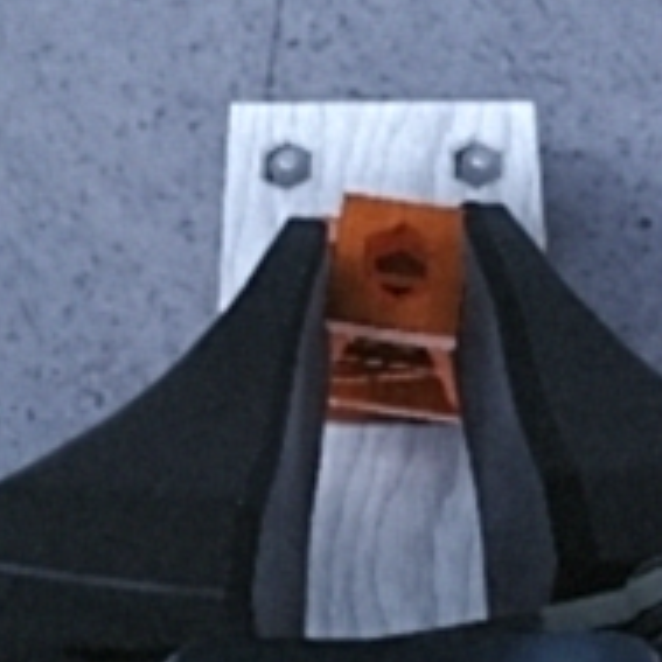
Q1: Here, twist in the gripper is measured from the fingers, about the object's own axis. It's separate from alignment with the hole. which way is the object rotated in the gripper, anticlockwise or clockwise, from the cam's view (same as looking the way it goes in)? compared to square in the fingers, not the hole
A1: clockwise
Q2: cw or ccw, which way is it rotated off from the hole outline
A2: cw
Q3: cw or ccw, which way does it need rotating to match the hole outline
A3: ccw
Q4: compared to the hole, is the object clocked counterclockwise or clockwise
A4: clockwise
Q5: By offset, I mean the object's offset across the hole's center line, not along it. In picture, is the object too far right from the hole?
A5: Yes
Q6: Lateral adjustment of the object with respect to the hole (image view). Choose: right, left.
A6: Left
